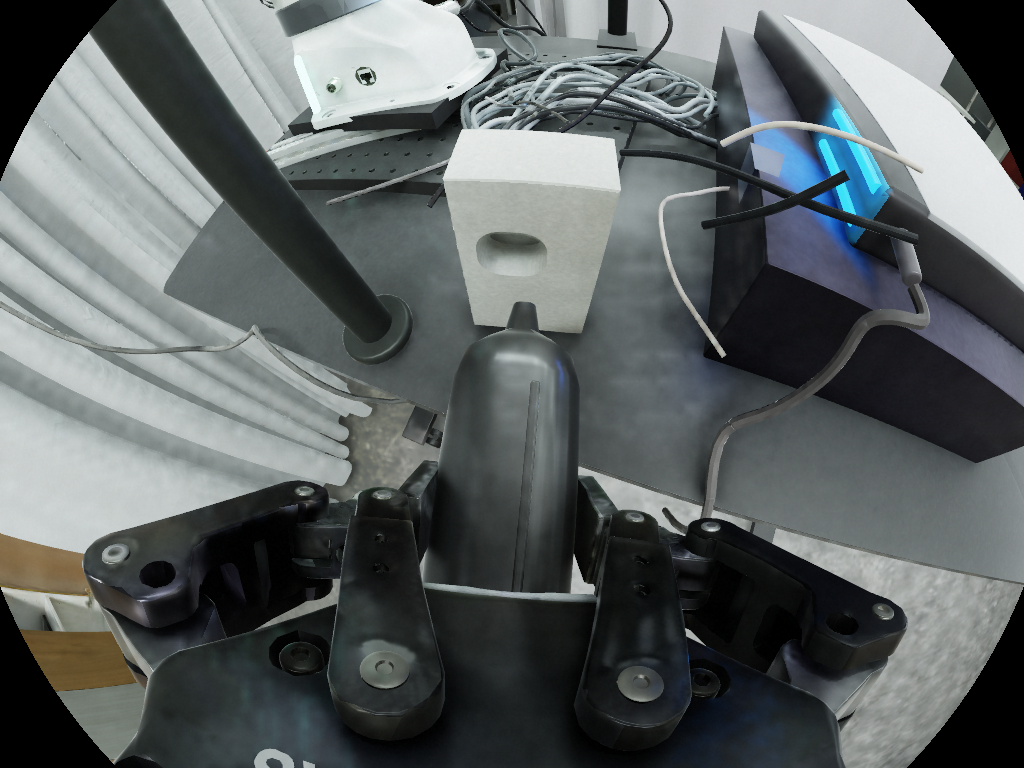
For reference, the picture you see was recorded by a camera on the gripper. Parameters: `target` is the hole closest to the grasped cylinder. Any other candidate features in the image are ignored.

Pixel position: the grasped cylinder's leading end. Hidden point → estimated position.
(524, 307)
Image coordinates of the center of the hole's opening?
(511, 255)
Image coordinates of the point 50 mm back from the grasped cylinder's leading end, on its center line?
(513, 425)
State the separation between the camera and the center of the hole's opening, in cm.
17.6 cm
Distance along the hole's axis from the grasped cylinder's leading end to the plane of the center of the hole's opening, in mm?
29 mm
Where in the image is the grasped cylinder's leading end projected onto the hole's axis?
(503, 308)
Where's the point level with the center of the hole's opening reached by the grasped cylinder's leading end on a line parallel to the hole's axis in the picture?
(530, 254)
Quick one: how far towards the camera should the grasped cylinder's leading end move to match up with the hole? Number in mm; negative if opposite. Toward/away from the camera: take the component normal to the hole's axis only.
-3
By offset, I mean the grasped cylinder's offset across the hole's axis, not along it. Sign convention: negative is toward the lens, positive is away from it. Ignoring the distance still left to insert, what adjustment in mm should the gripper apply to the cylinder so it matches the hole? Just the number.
3
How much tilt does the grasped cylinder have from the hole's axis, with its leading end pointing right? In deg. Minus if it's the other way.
-0.7
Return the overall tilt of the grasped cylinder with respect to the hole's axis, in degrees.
2.9 degrees
